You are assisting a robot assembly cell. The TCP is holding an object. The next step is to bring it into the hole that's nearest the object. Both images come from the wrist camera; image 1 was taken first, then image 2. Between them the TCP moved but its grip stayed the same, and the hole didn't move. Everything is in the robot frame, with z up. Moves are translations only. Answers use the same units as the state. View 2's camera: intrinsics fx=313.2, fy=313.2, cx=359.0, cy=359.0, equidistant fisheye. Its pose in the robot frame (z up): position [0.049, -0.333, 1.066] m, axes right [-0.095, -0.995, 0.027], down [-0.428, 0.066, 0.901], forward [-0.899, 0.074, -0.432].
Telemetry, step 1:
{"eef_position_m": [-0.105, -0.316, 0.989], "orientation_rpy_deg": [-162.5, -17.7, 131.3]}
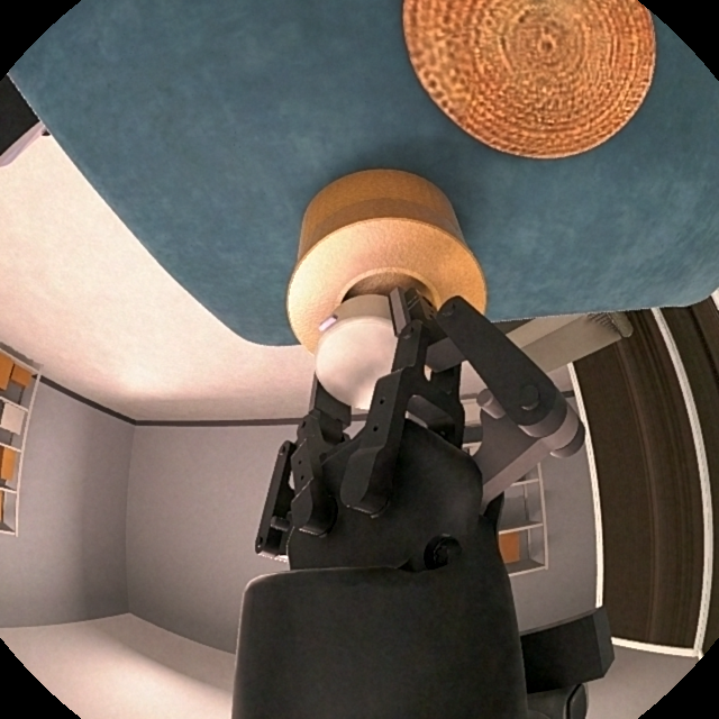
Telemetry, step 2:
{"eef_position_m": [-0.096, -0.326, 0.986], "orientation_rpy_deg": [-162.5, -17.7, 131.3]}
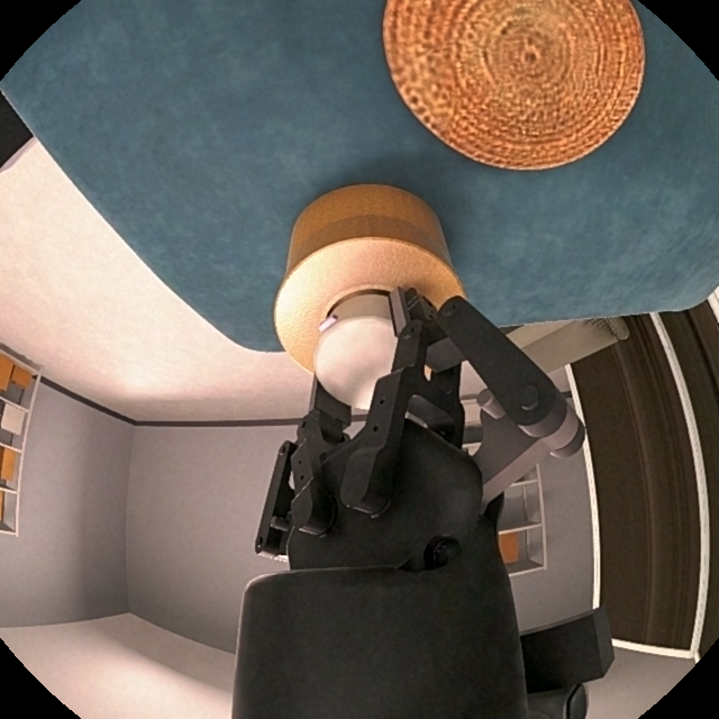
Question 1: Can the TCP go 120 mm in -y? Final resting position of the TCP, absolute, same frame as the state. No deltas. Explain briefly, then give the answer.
Now at [-0.096, -0.326, 0.986]
Move by [0.000, -0.120, 0.000]
x: -0.096 + 0.000 = -0.096
y: -0.326 - 0.120 = -0.446
z: 0.986 + 0.000 = 0.986
So: [-0.096, -0.446, 0.986]
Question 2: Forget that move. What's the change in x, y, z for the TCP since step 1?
[0.009, -0.010, -0.003]
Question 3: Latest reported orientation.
[-162.5, -17.7, 131.3]
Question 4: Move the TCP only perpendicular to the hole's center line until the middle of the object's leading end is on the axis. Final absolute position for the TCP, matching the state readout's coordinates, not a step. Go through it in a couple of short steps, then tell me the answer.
Now at [-0.096, -0.326, 0.986]
Move by [-0.003, 0.001, 0.001]
x: -0.096 - 0.003 = -0.099
y: -0.326 + 0.001 = -0.325
z: 0.986 + 0.001 = 0.987
So: [-0.099, -0.325, 0.987]
